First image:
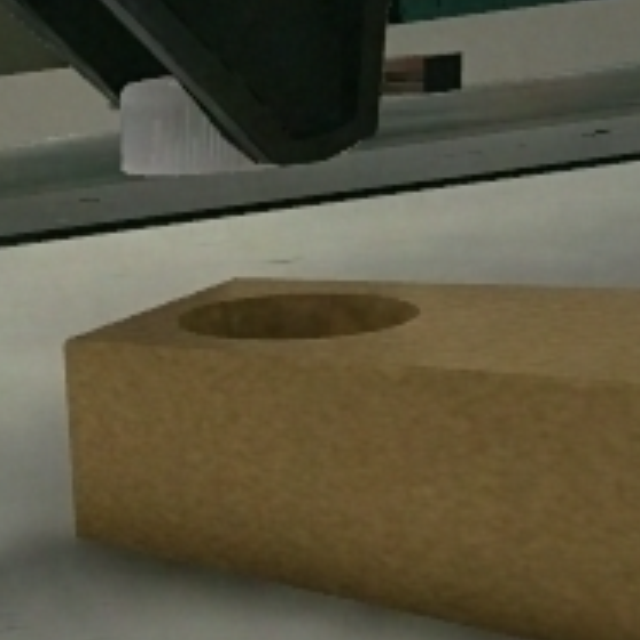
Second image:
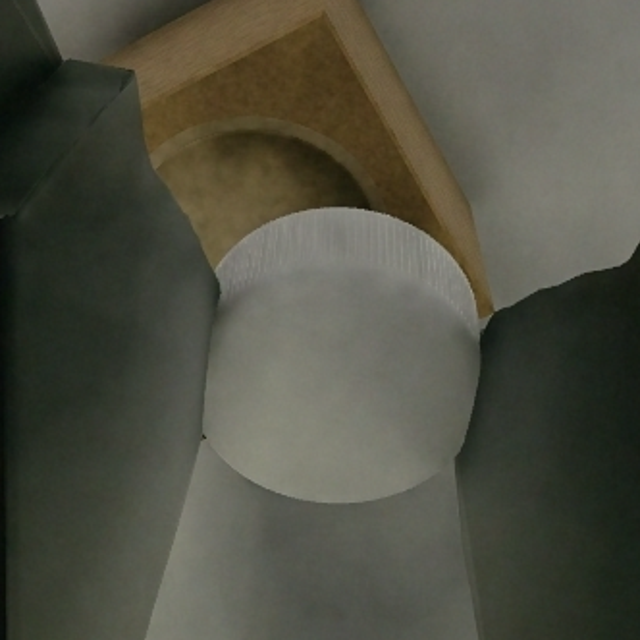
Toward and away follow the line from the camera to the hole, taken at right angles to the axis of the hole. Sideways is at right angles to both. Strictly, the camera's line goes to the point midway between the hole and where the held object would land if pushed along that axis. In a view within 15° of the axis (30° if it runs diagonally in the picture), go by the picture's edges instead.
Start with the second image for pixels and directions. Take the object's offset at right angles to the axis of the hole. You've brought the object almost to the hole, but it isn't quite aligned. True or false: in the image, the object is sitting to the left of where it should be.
False
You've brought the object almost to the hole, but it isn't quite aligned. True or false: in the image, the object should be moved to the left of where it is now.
True
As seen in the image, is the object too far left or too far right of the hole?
Too far right
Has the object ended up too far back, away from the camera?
No
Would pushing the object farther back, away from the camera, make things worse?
No
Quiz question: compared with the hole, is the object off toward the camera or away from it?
Toward it
